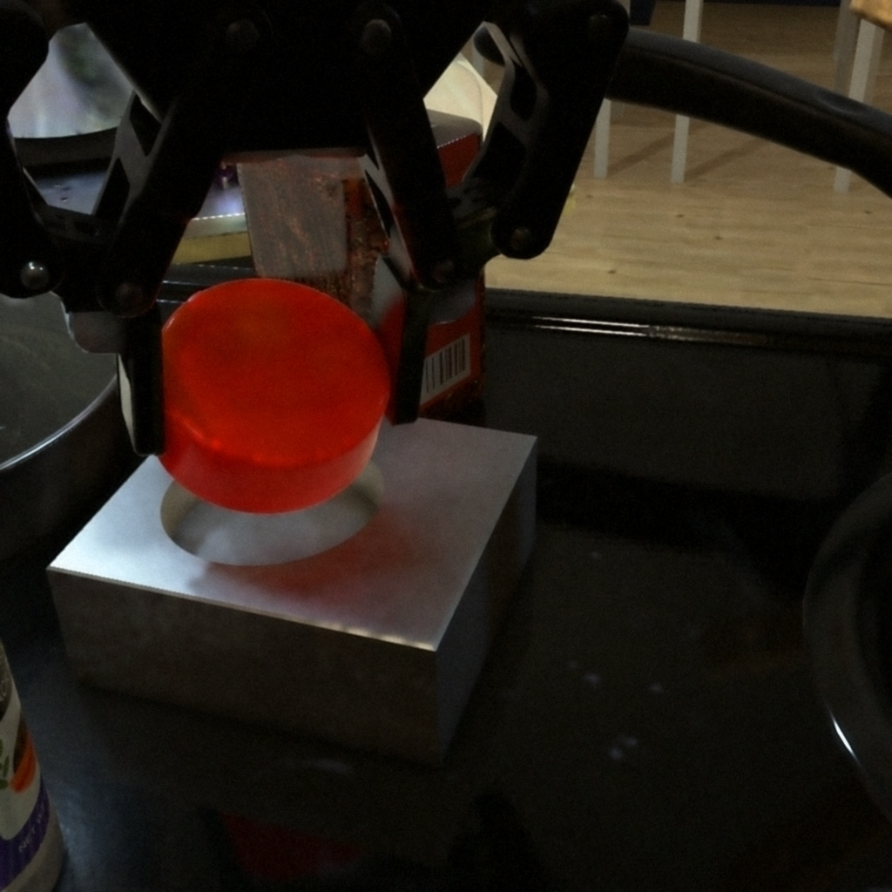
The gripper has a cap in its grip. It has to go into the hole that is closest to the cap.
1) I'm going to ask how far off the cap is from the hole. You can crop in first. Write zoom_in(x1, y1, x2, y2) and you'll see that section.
zoom_in(100, 240, 500, 640)
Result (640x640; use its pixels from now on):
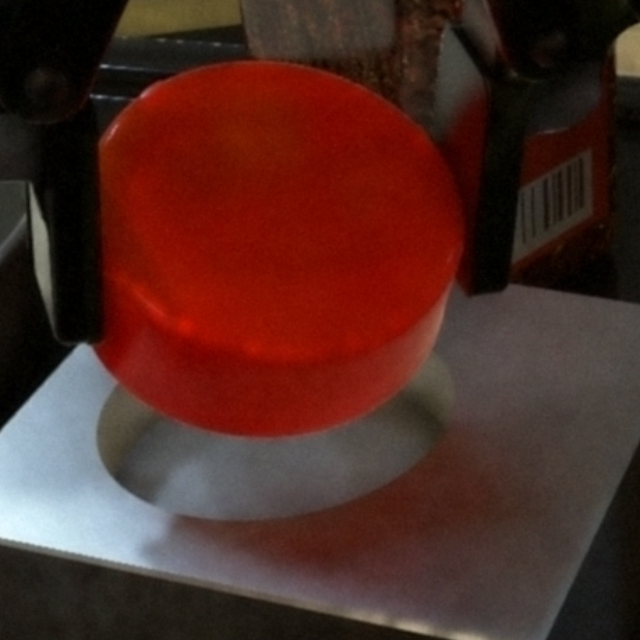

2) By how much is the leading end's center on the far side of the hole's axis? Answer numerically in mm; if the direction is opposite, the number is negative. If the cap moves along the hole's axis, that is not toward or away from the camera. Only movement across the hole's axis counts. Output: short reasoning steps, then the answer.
Leading end at (261, 288), hole at (275, 408)
Gap along the axis ≈ 22.8 mm
Pushed straight in, it lands at (275, 408)
Its miss has a component of 0.4 px nearer to the camera
Scale that way ≈ 3.64 px/mm
Offset = 0.4 / 3.64 = 0.1 mm
=> -0.1

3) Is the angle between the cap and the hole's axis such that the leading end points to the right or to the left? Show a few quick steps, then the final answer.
Leading end at (261, 288)
20 mm back along its center line: (276, 210)
If it were straight, that would be at (247, 175)
The difference has a component of 24.3 px to the right
At about 6.87 px/mm, that's 24.3 / 6.87 = 3.5 mm
Its rear end leans asin(3.5 / 20) = 10° that way, so its leading end points to the left
=> left

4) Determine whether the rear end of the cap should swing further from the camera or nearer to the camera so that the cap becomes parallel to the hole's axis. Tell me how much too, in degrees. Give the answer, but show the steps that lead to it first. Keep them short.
If it were straight, the cap would be seen about 58° from end-on
It's seen about 35° from end-on
Its rear end leans 58 - 35 = 23° nearer to the camera, so its leading end points further from the camera
=> further, 23°
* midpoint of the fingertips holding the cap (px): (273, 309)
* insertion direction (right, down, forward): [0.02, 0.83, 0.56]
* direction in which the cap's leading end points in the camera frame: [-0.23, 0.55, 0.80]
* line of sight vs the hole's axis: 54°
